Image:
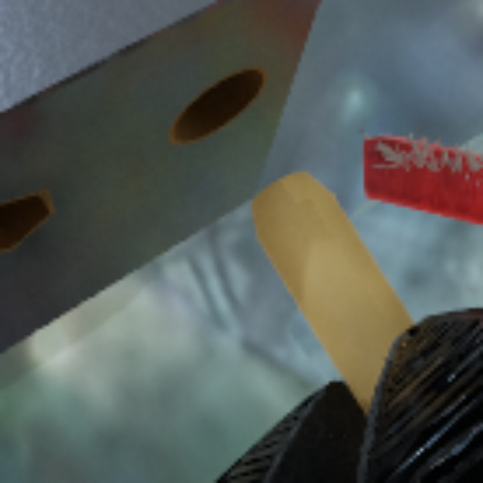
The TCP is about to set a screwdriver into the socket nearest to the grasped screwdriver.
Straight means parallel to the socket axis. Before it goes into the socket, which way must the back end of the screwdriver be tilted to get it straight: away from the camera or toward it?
The back end must be tilted 4.8° away from the camera.
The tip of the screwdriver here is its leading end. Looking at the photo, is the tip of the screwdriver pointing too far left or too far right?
It's pointing too far right.
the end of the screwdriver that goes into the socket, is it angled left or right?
right
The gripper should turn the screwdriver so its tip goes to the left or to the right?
So the tip goes to the left.
